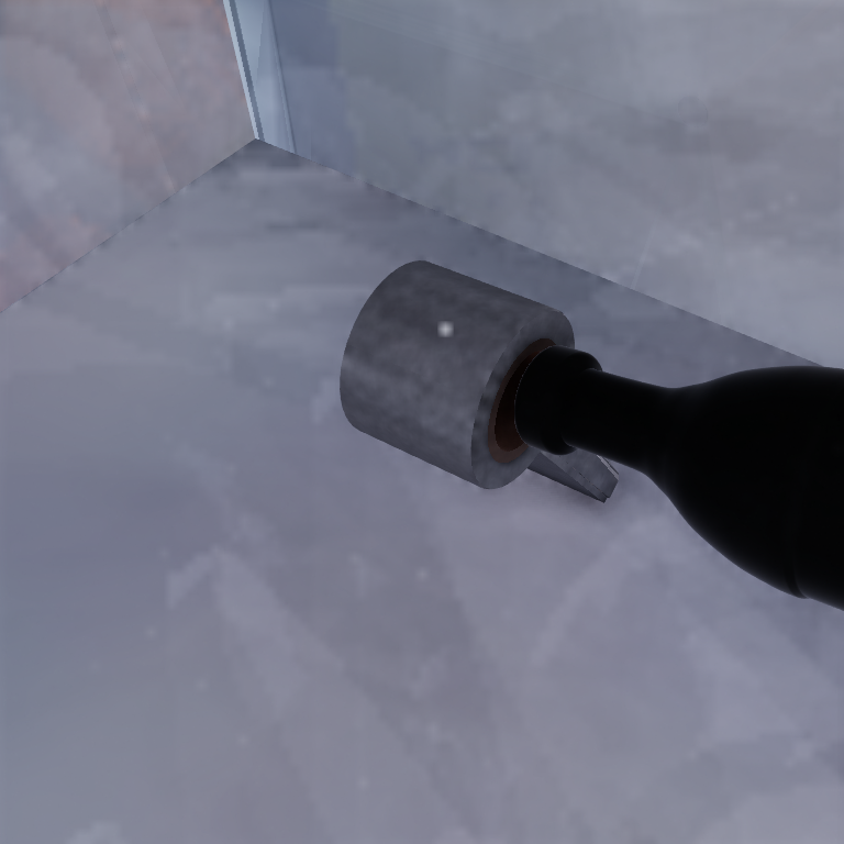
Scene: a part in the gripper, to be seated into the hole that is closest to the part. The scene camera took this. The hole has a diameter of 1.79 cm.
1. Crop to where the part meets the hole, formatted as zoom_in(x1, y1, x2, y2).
zoom_in(344, 140, 844, 640)
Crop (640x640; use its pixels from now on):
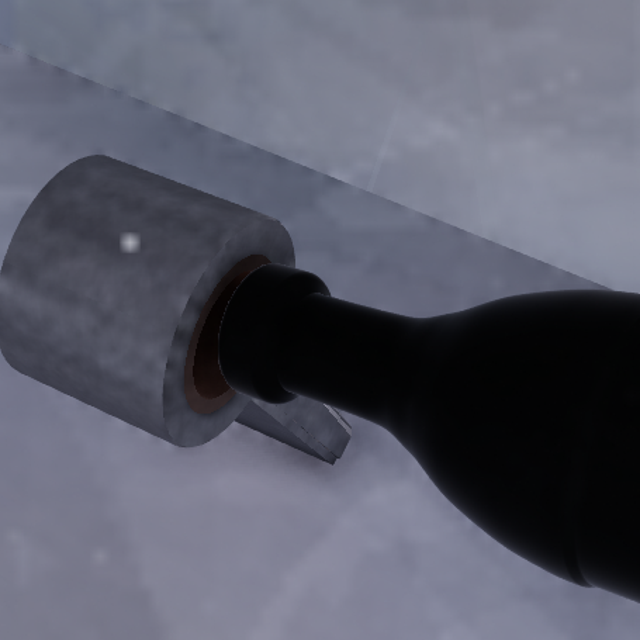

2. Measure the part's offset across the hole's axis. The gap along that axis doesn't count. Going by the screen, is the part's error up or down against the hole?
The error is up on the screen.

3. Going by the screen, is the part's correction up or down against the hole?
The correction is down on the screen.

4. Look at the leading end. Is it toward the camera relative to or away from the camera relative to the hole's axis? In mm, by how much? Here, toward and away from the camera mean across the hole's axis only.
toward, 4.0 mm

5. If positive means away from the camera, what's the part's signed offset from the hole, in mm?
-4.0 mm

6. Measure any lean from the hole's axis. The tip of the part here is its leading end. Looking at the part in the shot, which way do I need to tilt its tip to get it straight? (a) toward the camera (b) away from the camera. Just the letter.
a

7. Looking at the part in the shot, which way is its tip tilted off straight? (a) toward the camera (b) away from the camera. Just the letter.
b

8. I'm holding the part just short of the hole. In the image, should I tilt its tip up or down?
Up

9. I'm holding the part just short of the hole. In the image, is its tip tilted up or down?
Down

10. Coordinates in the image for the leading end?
x=254, y=326

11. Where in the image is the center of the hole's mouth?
x=231, y=335

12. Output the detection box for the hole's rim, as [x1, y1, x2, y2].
[193, 269, 268, 399]

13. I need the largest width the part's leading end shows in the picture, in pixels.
135 px

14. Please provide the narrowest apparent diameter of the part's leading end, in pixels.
73 px

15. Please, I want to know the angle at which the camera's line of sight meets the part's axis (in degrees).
57 degrees

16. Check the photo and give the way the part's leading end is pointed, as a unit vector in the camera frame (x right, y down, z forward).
[-0.75, -0.27, 0.61]

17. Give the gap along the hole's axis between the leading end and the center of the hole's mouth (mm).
4.2 mm

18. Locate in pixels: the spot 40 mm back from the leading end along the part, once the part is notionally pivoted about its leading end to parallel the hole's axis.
x=552, y=449

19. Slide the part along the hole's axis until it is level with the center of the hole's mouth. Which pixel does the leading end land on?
x=225, y=315
